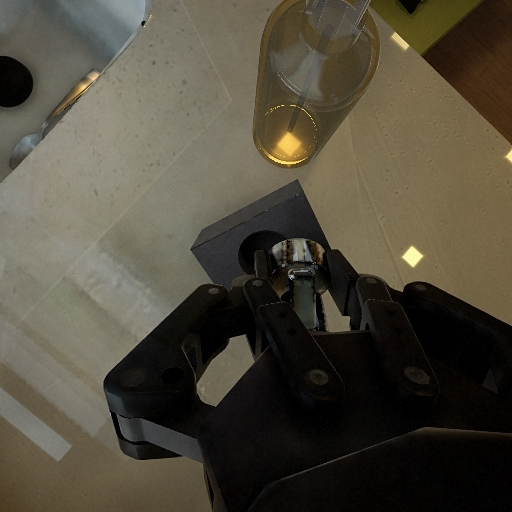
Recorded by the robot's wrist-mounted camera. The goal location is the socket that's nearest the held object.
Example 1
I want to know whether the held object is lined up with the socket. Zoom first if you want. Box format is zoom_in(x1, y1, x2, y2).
zoom_in(190, 150, 390, 350)
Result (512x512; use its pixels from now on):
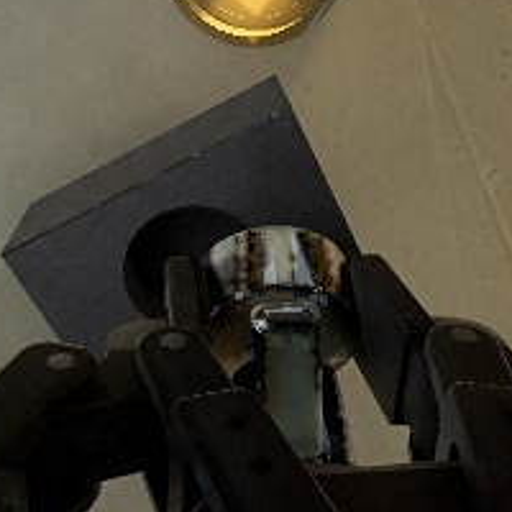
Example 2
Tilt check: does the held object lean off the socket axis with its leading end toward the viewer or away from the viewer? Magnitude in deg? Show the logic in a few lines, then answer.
If it were straight, the held object would be seen about 26° from end-on
It's seen about 47° from end-on
Its back end leans 47 - 26 = 21° away from the viewer, so its leading end points toward the viewer
=> 21 degrees toward
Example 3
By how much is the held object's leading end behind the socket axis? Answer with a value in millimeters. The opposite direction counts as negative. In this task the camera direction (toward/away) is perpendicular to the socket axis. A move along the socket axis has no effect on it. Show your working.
Leading end at (269, 279), socket at (194, 273)
Gap along the axis ≈ 15.2 mm
Pushed straight in, it lands at (264, 253)
Its miss has a component of 13.5 px toward the viewer
Scale that way ≈ 3.58 px/mm
Offset = 13.5 / 3.58 = 3.8 mm
=> -3.8
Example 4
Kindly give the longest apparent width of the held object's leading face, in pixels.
156
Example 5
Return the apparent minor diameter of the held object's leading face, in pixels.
105
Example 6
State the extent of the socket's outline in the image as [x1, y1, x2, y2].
[123, 205, 266, 335]
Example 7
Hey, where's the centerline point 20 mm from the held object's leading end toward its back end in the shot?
(277, 347)
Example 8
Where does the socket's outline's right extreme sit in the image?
(267, 266)
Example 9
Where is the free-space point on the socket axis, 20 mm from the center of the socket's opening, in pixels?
(194, 310)
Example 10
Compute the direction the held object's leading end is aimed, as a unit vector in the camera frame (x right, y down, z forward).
[0.01, -0.72, 0.69]
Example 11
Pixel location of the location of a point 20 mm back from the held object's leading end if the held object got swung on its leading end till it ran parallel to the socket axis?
(278, 321)
